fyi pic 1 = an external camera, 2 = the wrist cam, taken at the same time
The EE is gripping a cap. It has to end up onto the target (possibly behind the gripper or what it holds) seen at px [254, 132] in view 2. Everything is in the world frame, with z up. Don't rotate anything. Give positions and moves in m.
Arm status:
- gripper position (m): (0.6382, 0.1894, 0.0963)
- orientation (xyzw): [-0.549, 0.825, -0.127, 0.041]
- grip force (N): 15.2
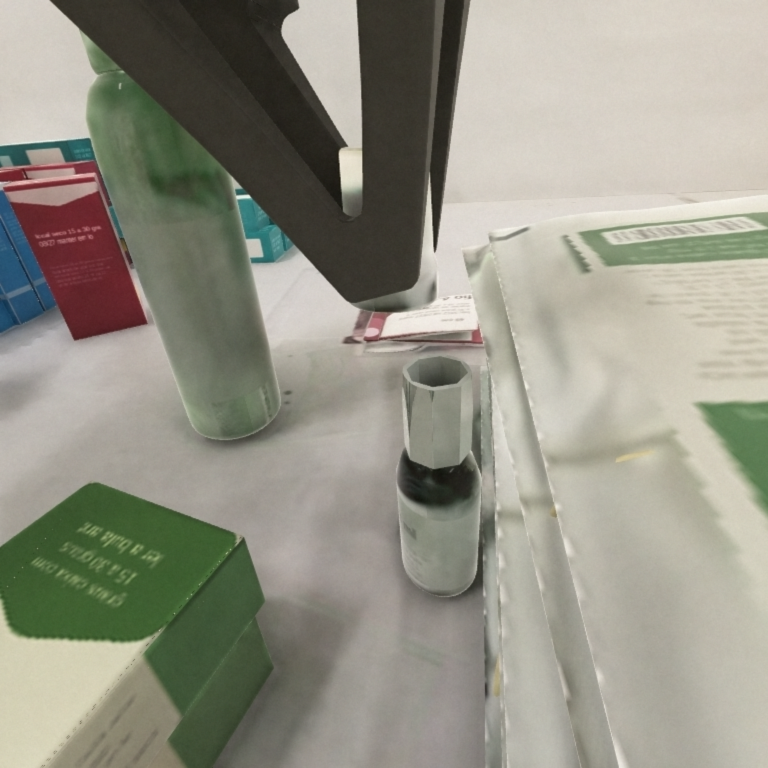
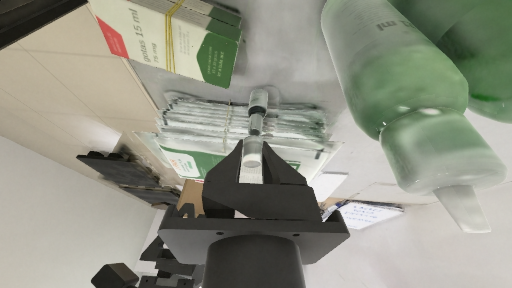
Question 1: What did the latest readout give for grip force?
15.2 N
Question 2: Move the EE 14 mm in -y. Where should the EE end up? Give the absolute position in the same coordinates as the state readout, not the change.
(0.6382, 0.1754, 0.0963)
